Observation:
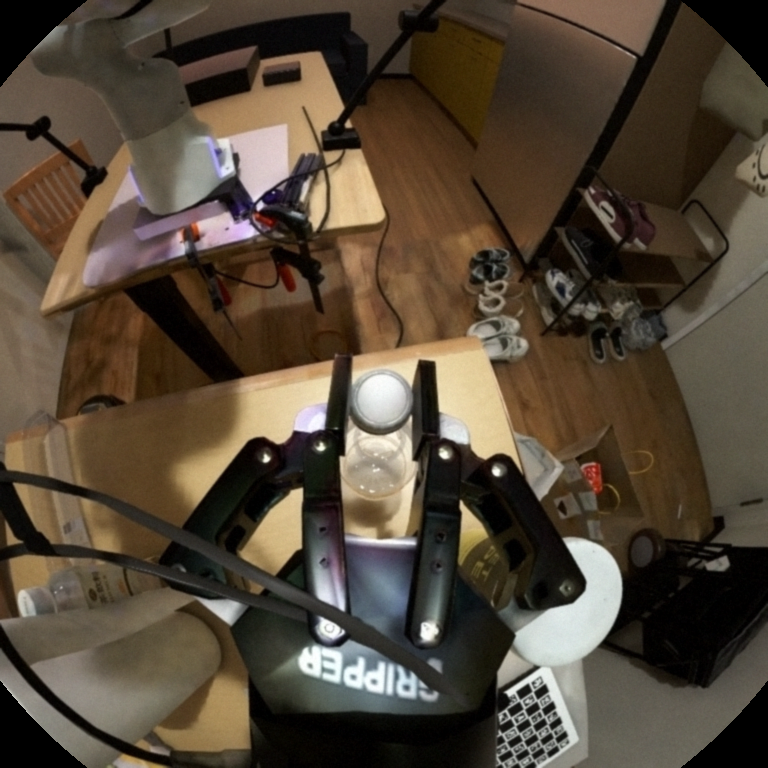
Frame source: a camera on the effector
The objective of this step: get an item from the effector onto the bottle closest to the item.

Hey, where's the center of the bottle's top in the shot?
x=380, y=435
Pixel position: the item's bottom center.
x=380, y=402
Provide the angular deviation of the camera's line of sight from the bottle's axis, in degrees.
12
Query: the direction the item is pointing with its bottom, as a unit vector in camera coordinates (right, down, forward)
[-0.07, 0.21, 0.97]
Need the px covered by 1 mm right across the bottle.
1.7
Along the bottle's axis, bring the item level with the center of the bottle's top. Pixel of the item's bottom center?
x=377, y=426
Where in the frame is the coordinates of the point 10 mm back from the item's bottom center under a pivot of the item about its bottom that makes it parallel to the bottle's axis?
x=381, y=395
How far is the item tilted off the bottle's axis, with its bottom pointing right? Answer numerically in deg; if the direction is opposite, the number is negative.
-1
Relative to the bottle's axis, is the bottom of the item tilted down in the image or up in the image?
up
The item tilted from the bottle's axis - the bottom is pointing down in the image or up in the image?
up
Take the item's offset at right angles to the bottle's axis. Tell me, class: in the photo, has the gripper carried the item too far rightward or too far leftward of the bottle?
It has carried it too far leftward.
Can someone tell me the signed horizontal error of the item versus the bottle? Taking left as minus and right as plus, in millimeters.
-1.6 mm
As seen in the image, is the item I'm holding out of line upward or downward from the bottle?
upward
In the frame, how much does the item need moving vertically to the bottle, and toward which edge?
5.1 mm, toward the bottom edge
